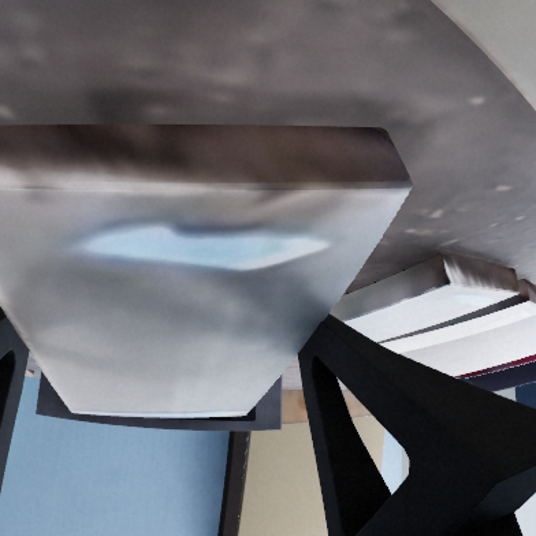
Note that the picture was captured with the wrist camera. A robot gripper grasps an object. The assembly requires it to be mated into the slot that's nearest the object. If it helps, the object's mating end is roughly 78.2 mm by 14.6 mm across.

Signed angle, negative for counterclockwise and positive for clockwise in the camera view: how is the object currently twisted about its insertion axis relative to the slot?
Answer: -2°
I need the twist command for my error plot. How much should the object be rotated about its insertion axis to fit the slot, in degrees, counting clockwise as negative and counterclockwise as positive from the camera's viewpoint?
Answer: -2°
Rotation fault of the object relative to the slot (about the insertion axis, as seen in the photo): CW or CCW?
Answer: CCW
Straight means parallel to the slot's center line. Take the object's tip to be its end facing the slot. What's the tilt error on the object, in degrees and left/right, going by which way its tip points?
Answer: 13° right
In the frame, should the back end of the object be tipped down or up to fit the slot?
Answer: down
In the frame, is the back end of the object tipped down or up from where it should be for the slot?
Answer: up
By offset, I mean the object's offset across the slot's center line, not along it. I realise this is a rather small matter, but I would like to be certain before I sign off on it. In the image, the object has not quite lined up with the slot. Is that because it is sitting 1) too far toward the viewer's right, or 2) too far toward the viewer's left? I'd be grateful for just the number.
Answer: 2
